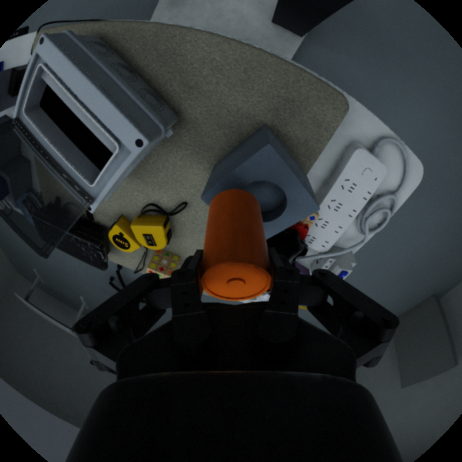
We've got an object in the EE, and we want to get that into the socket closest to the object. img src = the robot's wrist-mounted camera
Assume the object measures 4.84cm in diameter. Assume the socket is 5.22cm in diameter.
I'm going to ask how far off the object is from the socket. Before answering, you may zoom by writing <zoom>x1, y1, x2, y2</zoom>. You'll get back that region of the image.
<zoom>100, 120, 300, 320</zoom>
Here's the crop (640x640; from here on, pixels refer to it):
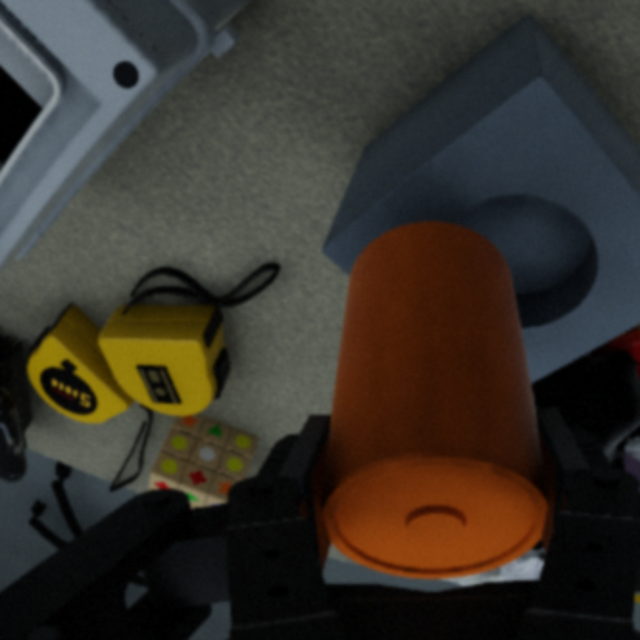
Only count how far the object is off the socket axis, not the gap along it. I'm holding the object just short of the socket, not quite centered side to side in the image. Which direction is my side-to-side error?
Leftward.
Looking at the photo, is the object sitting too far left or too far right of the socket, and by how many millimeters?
Too far left, 26.2 mm
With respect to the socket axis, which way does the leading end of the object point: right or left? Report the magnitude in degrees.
left, 6°
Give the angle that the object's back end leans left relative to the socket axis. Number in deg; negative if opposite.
-6
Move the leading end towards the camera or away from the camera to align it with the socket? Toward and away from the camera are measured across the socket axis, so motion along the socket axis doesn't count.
away
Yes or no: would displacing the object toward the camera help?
No
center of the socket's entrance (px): (517, 266)
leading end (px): (430, 290)
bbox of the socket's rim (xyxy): [436, 196, 597, 327]
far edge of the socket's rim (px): (510, 328)
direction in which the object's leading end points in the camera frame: [0.00, -0.68, 0.73]
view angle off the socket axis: 35°
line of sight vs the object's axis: 37°
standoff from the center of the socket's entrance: 20.4 mm
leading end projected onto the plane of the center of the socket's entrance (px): (436, 252)
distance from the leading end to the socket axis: 26.4 mm
